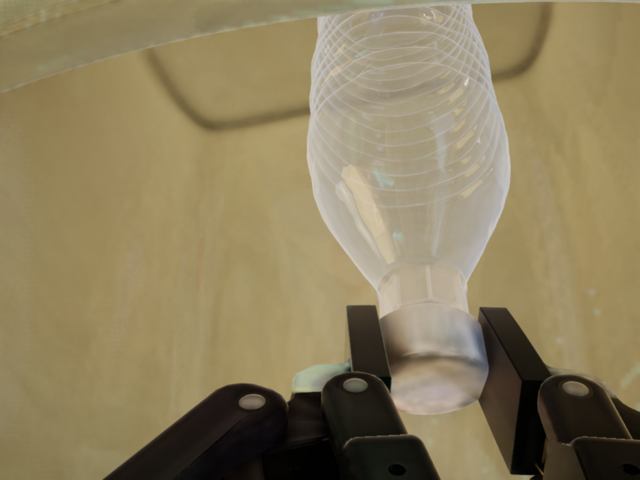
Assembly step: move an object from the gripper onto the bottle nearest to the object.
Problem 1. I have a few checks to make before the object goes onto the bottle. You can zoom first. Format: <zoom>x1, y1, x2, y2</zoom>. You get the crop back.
<zoom>340, 240, 520, 420</zoom>
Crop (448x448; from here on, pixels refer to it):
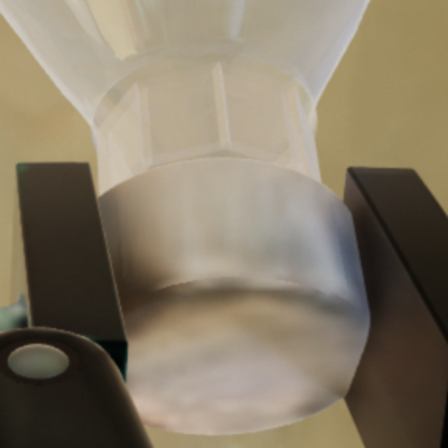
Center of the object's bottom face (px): [210, 240]
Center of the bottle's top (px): [212, 210]
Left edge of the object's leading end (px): [67, 253]
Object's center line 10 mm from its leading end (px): [220, 327]
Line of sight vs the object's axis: 55°
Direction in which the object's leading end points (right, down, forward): [0.01, -0.73, 0.69]
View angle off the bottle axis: 54°
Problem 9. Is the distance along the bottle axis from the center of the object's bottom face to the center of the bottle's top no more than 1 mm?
No
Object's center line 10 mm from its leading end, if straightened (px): [219, 327]
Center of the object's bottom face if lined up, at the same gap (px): [218, 265]
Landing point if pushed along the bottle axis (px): [205, 185]
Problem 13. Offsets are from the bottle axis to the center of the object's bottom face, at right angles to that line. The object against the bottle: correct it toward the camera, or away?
away
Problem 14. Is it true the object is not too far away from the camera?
Yes
